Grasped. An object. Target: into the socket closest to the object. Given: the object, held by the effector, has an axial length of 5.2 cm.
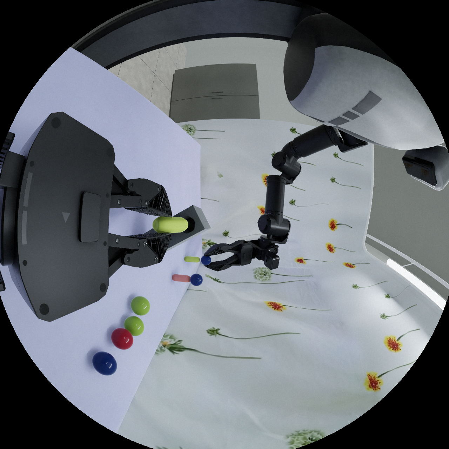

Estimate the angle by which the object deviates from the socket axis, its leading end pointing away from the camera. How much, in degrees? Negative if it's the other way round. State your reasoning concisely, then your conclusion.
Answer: If it were straight, the object would be seen about 18° from end-on
It's seen about 42° from end-on
Its tail end leans 42 - 18 = 24° farther from the camera, so its leading end points closer to the camera
=> -24
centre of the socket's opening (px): (186, 224)
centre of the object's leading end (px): (184, 224)
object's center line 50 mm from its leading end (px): (157, 224)
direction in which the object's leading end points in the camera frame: [0.46, 0.00, 0.89]
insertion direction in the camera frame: [0.08, 0.00, 1.00]
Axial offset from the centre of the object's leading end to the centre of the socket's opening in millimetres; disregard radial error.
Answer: Unclear from this far: about 6 to 30 mm. A closer look would help.
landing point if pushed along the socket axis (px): (186, 224)
